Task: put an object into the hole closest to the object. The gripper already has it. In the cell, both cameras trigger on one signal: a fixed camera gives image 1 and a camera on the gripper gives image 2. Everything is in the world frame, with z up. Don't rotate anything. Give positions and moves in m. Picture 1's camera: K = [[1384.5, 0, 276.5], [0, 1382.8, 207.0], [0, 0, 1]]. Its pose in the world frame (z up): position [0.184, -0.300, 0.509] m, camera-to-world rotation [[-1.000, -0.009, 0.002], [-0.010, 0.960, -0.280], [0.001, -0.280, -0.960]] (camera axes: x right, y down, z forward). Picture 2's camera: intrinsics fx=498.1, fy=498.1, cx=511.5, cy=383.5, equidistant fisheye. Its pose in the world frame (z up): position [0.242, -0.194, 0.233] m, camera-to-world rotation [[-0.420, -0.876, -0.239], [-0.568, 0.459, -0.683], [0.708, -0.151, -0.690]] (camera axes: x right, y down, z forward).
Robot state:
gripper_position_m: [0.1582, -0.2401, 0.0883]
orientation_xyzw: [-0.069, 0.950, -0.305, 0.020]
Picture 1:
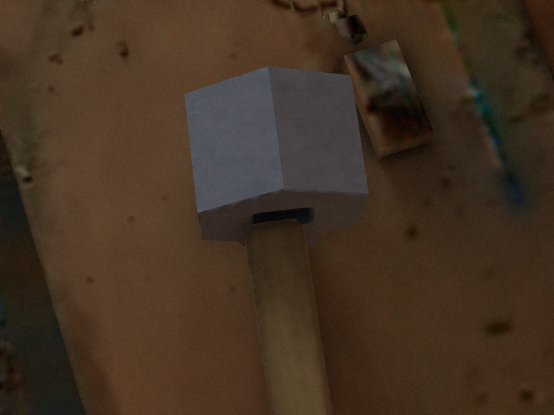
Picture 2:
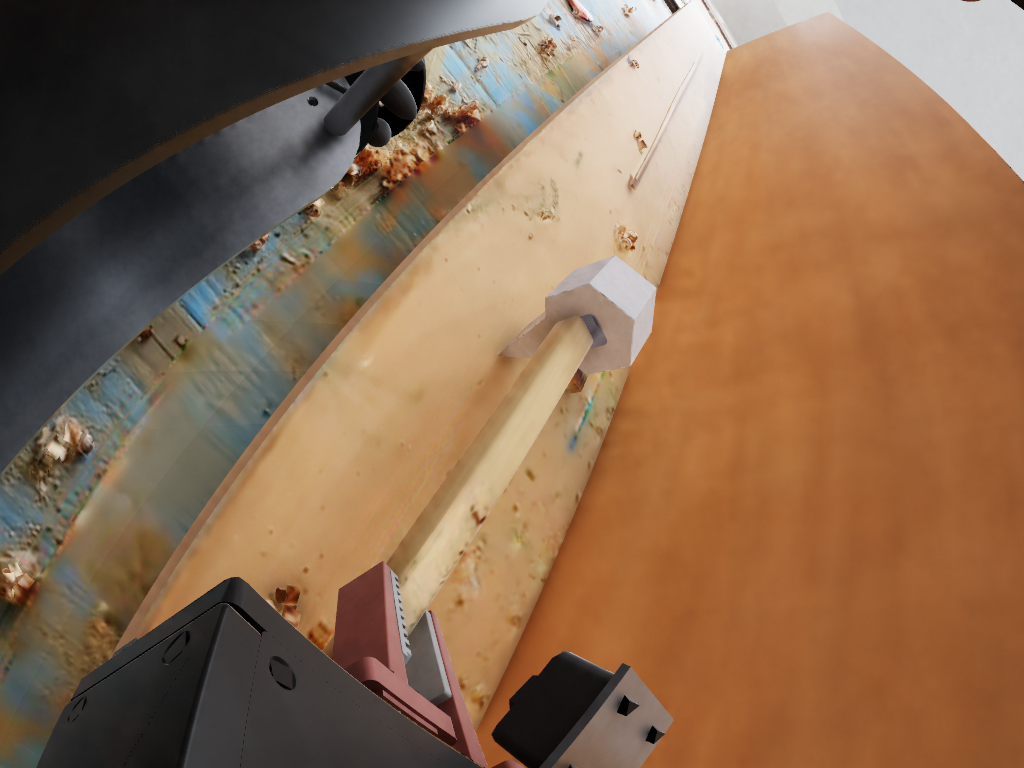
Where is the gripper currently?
[0.1582, -0.2401, 0.0883]

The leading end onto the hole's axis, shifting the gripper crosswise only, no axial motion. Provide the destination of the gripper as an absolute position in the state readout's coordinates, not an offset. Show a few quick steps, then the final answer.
Now at [0.1582, -0.2401, 0.0883]
Move by [-0.0033, -0.0004, 0.0057]
x: 0.1582 - 0.0033 = 0.1549
y: -0.2401 - 0.0004 = -0.2405
z: 0.0883 + 0.0057 = 0.0940
Answer: [0.1549, -0.2405, 0.0940]
